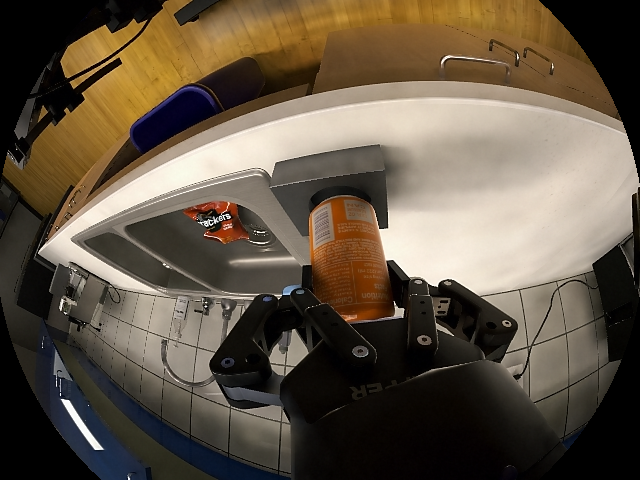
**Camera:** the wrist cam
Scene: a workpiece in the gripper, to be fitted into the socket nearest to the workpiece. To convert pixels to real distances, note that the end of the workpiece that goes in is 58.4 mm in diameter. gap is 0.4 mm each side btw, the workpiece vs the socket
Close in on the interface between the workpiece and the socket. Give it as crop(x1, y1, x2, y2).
crop(230, 160, 440, 370)
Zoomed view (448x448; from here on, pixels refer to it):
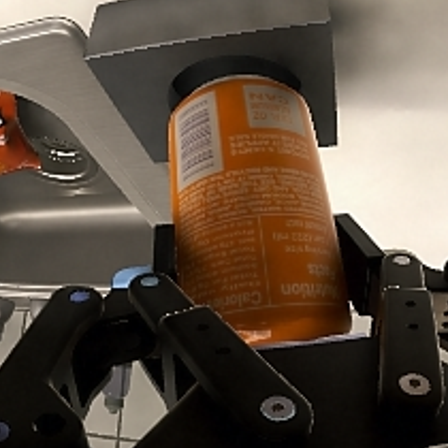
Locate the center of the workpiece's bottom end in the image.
(237, 112)
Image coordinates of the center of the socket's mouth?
(236, 102)
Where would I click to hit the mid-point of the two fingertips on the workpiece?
(252, 239)
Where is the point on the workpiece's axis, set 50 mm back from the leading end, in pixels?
(252, 221)
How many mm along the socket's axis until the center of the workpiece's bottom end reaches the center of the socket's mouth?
5 mm
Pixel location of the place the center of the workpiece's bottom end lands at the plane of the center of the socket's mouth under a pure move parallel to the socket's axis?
(237, 102)
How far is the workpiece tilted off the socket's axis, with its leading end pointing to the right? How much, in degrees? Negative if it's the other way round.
-7
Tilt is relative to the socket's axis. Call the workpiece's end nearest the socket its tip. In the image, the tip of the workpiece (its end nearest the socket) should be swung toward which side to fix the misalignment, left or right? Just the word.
right
